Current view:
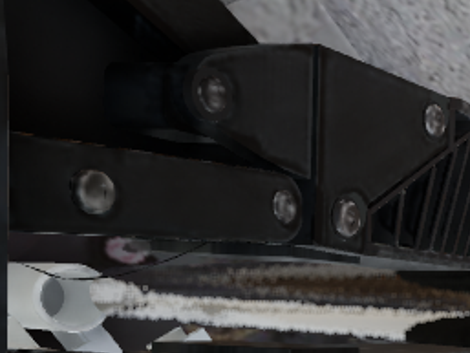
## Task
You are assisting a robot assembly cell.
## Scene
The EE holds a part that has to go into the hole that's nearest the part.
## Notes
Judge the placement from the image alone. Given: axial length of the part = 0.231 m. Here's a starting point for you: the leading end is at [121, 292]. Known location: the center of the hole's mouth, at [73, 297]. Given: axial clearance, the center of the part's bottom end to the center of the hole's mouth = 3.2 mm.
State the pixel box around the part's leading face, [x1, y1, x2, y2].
[89, 266, 151, 317]
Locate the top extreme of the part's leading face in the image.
[121, 266]
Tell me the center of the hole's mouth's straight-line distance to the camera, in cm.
39.4 cm
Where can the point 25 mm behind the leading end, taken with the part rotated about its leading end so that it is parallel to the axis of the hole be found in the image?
[162, 294]
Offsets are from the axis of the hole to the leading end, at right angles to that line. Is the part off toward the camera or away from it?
away
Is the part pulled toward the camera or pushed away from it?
pushed
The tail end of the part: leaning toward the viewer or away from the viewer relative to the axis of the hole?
Toward
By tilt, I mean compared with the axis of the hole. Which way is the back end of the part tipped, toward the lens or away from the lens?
Toward the lens
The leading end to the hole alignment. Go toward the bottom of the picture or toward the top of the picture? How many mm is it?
2.4 mm down
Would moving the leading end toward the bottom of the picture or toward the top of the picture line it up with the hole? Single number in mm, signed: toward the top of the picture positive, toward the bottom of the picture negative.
-2.4
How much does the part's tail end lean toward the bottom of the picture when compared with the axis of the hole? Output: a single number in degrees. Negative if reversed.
0
